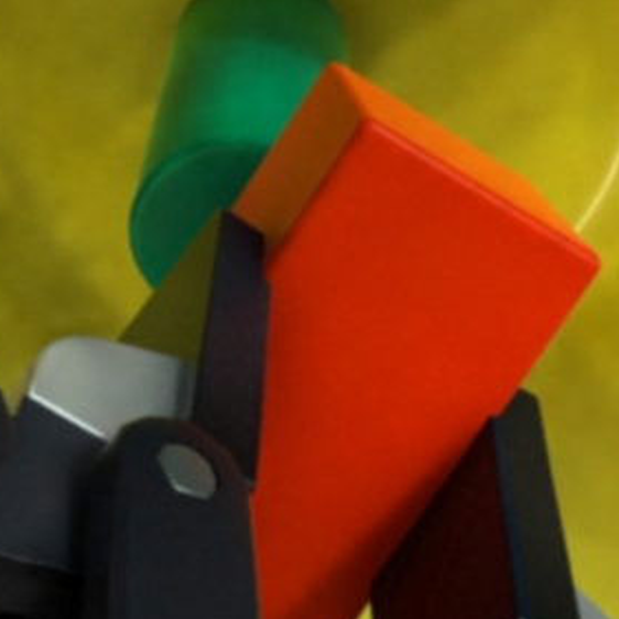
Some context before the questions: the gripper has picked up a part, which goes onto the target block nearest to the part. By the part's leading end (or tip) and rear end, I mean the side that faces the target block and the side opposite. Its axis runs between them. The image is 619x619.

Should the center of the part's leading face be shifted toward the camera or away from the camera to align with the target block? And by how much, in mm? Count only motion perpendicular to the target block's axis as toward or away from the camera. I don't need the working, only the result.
Toward, 2 mm
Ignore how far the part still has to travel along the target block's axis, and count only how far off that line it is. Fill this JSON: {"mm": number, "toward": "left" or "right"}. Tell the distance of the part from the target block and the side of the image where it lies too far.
{"mm": 7, "toward": "right"}
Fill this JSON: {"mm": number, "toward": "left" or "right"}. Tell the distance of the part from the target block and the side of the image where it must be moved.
{"mm": 7, "toward": "left"}
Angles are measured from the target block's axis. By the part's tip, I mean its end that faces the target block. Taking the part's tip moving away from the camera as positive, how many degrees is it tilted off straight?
13°
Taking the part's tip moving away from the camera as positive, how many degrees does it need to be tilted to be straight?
-13°
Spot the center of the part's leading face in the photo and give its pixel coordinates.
[291, 329]
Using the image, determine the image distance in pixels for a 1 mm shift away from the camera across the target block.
6.8
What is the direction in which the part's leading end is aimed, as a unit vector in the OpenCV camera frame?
[-0.12, -0.21, 0.97]
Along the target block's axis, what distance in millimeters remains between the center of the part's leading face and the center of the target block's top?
16 mm
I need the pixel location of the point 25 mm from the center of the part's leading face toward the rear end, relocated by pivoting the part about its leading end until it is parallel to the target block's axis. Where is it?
[285, 471]
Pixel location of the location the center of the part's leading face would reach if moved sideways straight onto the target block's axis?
[232, 309]
